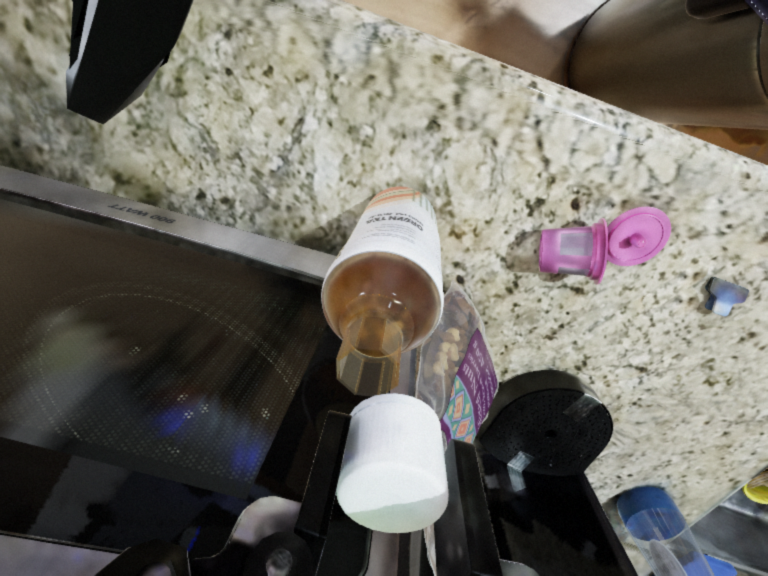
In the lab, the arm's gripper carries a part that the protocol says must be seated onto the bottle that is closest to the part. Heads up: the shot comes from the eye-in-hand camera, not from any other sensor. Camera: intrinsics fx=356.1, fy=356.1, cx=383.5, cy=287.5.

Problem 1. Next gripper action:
Shift the part 11.9 mm left and 2.0 mm toward the camera. Then push it straight on.
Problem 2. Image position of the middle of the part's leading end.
(393, 428)
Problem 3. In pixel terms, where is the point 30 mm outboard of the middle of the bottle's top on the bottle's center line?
(354, 436)
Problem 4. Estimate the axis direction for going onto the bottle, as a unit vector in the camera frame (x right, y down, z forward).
[0.10, -0.44, 0.89]
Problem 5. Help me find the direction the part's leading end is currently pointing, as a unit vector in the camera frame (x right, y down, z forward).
[0.09, -0.46, 0.89]
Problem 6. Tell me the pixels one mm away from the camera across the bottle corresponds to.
2.1
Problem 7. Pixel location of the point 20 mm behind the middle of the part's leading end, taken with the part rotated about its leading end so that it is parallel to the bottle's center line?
(388, 485)
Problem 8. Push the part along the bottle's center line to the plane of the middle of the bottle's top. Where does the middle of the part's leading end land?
(397, 381)
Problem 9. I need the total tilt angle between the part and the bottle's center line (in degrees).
1°
